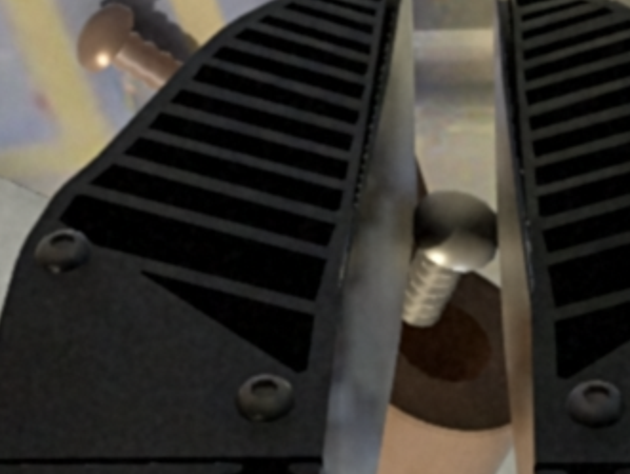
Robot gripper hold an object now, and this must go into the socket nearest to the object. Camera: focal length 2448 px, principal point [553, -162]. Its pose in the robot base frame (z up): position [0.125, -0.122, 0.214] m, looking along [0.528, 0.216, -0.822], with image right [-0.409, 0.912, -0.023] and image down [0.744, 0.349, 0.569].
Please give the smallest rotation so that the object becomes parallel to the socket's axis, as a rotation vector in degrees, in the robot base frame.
[0, -4, -2]
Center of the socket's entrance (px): [441, 339]
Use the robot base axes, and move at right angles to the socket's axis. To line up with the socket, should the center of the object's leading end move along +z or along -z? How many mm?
0.7 mm -z
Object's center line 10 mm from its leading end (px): [445, 250]
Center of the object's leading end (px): [410, 318]
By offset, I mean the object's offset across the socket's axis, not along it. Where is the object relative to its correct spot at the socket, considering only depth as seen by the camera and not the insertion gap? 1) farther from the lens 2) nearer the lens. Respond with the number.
2
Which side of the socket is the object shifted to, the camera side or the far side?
The camera side, 1.8 mm.
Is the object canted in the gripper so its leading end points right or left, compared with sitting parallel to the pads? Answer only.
Left
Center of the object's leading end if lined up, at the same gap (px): [450, 324]
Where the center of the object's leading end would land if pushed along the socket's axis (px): [402, 333]
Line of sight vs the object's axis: 42°
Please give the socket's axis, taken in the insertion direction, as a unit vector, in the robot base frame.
[1.00, 0.03, 0.00]
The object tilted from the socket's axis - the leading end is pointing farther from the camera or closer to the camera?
Farther
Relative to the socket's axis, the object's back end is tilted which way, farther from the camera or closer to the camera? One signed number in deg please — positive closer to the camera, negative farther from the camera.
+5
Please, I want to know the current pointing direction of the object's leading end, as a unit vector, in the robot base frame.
[1.00, 0.06, -0.07]
